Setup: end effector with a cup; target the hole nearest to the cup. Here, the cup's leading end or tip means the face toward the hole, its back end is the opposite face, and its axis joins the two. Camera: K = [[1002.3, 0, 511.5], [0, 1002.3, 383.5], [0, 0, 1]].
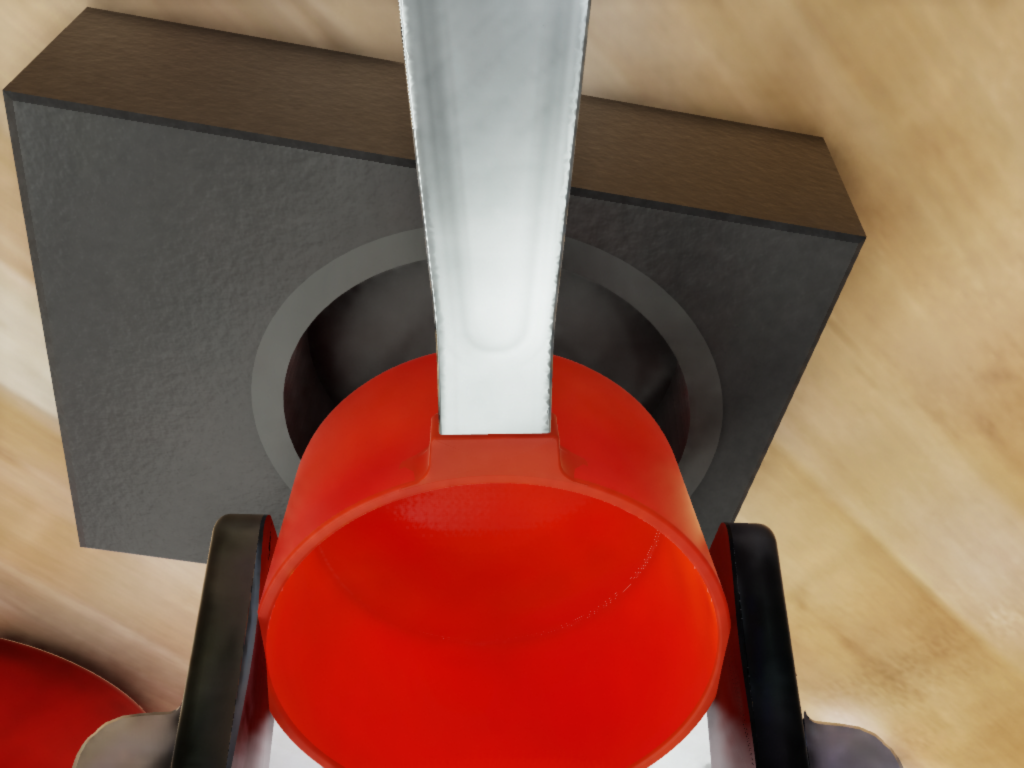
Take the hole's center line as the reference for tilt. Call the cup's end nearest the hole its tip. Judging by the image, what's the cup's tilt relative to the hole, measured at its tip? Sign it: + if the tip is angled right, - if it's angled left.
-4°

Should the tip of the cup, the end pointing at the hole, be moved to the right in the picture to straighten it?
Yes

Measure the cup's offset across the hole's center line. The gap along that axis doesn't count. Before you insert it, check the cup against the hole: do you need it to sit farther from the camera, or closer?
Closer

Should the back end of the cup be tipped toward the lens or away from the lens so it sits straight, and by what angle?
Away from the lens, 9°

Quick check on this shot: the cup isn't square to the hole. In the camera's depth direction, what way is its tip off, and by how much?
Away from the camera, 9°

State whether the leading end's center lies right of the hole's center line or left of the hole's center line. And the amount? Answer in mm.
Right, 1.4 mm
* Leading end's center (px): (488, 505)
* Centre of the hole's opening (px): (486, 425)
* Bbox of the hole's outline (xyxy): [283, 254, 690, 557]
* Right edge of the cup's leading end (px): (673, 512)
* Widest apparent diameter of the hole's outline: 408 px
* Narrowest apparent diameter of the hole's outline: 301 px
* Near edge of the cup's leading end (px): (500, 341)
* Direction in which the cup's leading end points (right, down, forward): [-0.04, -0.53, 0.85]
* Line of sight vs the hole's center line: 43 deg
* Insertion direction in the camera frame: [0.04, -0.64, 0.76]
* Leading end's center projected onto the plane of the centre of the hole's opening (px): (492, 456)
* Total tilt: 10 deg
